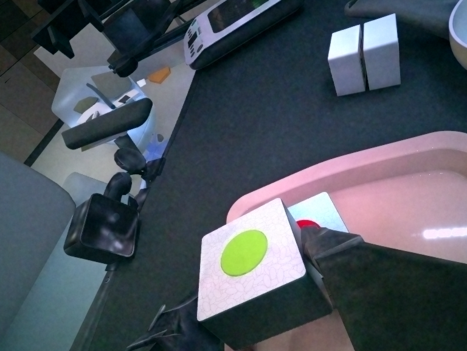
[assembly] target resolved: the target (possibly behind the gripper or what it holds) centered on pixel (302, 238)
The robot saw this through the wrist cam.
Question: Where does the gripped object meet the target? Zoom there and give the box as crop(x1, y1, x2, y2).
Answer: crop(170, 111, 410, 351)
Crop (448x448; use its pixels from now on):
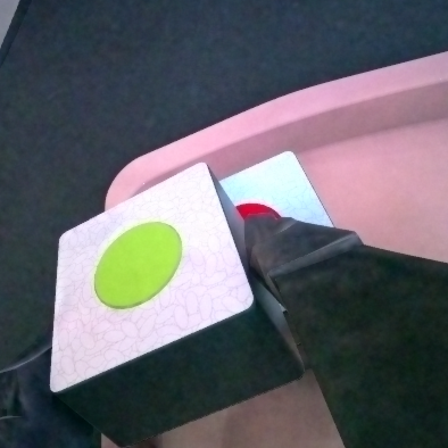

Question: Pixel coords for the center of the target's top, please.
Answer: [247, 238]

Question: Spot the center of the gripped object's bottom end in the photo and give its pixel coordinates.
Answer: [190, 324]

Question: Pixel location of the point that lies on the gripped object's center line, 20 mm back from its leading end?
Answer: [139, 266]

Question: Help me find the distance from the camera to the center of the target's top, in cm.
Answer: 12.5 cm

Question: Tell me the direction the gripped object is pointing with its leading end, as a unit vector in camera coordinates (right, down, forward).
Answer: [0.53, 0.72, 0.45]

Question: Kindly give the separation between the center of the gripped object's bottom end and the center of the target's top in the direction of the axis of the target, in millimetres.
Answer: 9.3 mm

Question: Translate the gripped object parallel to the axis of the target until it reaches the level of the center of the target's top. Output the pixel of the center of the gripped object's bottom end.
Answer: [206, 338]

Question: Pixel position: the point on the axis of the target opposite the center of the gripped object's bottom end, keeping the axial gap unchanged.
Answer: [234, 219]

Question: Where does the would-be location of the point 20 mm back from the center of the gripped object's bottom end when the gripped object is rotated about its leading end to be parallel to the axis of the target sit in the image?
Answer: [147, 288]

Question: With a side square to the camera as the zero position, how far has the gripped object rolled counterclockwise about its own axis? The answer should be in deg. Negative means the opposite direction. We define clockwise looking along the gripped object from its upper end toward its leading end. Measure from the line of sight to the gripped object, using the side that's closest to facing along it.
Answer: -24.4

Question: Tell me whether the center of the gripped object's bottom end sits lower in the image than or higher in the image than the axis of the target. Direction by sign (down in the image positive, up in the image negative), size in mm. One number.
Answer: 20.7

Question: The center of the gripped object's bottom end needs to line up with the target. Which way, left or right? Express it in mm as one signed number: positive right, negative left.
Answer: 12.5

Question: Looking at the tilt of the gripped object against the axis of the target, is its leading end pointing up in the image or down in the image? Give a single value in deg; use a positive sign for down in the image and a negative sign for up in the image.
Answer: 13.9

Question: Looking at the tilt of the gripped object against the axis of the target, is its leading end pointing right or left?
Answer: Right

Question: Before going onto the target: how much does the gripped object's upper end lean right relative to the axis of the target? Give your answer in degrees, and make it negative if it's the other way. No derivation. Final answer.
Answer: -4.9

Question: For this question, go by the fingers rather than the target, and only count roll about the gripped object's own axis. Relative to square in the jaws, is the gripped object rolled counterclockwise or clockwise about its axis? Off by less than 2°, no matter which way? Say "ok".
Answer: ok

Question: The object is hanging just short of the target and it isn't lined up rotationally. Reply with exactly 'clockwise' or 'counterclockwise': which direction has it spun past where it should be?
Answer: counterclockwise

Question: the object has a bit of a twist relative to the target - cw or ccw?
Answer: ccw
